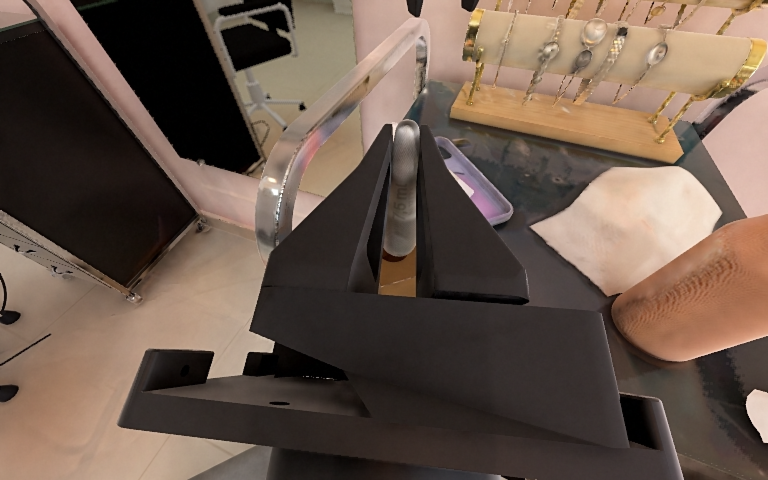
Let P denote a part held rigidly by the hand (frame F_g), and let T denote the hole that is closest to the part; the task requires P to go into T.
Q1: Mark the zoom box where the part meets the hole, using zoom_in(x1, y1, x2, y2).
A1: zoom_in(270, 90, 540, 360)
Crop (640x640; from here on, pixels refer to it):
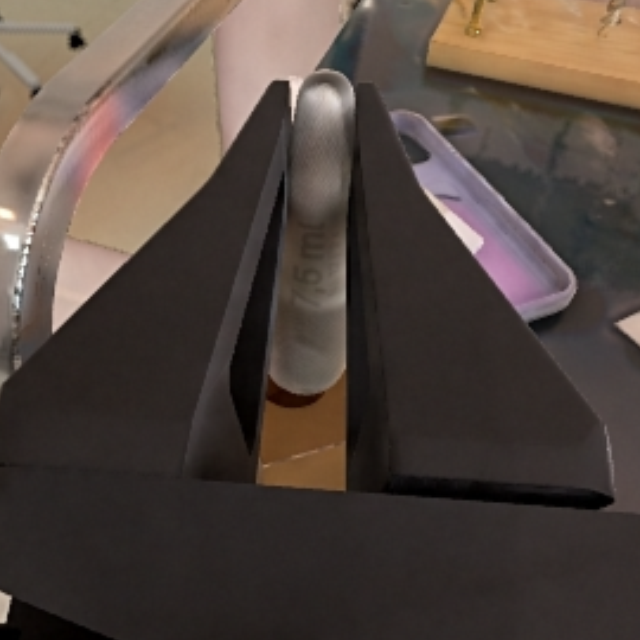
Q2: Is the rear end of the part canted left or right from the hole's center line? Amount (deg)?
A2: Right, 0.1°
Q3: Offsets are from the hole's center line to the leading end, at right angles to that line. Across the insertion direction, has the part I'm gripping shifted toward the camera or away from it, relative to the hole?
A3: It has shifted toward the camera.
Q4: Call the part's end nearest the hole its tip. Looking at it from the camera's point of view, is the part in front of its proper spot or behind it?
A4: front
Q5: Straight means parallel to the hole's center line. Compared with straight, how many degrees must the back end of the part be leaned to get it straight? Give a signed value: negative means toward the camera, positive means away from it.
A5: +7.4°
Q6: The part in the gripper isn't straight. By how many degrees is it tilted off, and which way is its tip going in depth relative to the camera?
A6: 7.4°, tip away from the camera
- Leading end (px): (305, 362)
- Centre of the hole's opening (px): (292, 376)
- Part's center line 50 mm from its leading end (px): (313, 242)
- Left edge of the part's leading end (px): (266, 360)
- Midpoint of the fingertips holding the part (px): (322, 107)
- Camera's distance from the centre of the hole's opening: 20.9 cm
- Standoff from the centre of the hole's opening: 28.4 mm
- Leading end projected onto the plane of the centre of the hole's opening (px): (301, 418)
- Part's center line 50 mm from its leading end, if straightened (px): (313, 220)
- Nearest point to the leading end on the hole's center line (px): (294, 318)
